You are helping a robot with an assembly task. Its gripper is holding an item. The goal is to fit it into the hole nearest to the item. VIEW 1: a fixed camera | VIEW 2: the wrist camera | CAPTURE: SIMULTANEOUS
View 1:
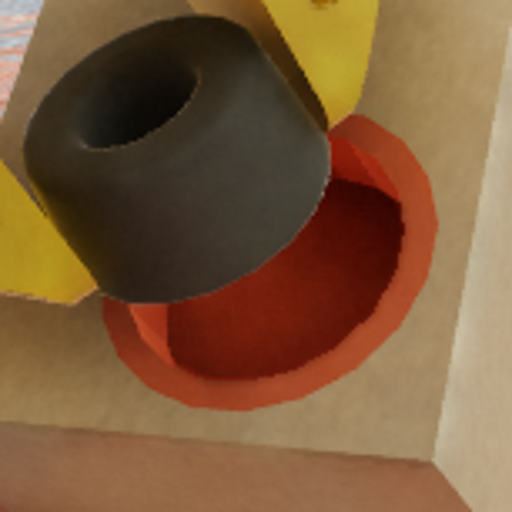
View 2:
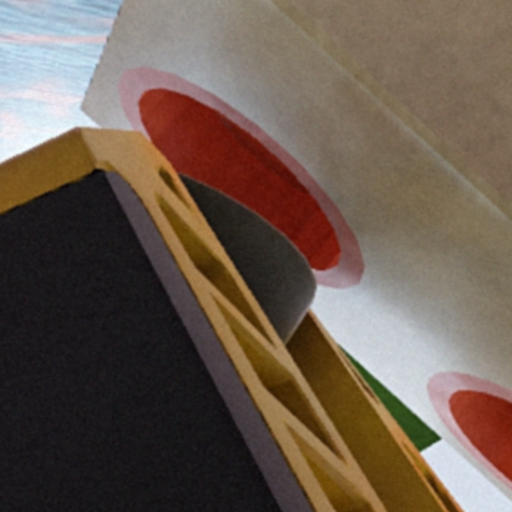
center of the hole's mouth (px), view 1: [258, 250]
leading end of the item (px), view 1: [200, 206]
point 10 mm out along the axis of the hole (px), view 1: [211, 192]
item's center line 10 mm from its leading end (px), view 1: [151, 128]
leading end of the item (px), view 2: [205, 228]
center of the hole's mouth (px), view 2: [235, 182]
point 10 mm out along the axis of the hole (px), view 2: [174, 252]
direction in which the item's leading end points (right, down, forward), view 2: [0.47, -0.83, 0.31]
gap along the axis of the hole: 7 mm
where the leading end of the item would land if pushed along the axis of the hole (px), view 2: [247, 181]
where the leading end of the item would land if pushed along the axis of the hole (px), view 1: [231, 244]
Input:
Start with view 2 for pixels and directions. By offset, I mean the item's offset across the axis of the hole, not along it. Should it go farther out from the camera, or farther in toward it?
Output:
Farther out from the camera, 3 mm.
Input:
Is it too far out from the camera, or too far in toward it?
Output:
Too far in toward the camera, 3 mm.
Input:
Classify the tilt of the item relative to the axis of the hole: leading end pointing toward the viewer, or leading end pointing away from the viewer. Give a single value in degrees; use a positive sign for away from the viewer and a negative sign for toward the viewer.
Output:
+3
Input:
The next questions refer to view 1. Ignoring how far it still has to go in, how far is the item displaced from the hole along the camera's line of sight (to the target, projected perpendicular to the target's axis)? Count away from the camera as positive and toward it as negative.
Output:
+2 mm
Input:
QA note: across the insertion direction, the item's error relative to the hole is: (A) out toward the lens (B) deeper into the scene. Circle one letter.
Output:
B
